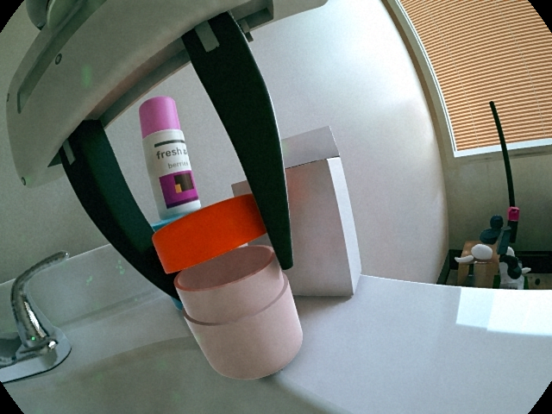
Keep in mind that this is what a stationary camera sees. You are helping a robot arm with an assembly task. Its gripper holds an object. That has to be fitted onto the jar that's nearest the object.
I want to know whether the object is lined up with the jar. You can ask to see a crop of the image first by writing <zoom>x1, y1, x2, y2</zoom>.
<zoom>130, 130, 350, 350</zoom>
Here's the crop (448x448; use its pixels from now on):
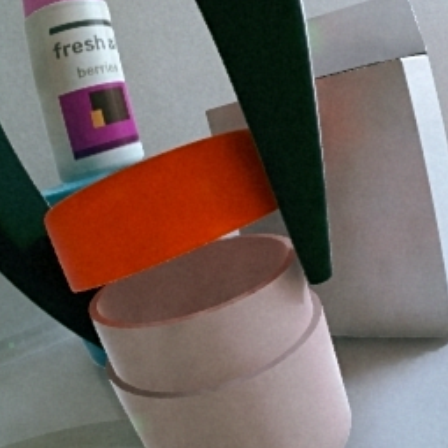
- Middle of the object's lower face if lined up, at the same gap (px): (181, 246)
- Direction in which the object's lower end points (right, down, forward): [0.39, 0.92, -0.02]

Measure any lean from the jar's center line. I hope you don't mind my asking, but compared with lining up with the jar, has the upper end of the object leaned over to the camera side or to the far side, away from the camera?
Far side
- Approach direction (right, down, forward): [0.25, 0.96, 0.13]

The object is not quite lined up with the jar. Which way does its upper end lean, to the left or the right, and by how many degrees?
To the left, 5°

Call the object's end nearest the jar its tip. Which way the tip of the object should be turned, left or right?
It should be turned to the left.
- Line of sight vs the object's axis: 87°
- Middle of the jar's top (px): (190, 273)
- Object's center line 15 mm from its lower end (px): (157, 184)
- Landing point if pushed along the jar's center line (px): (192, 272)
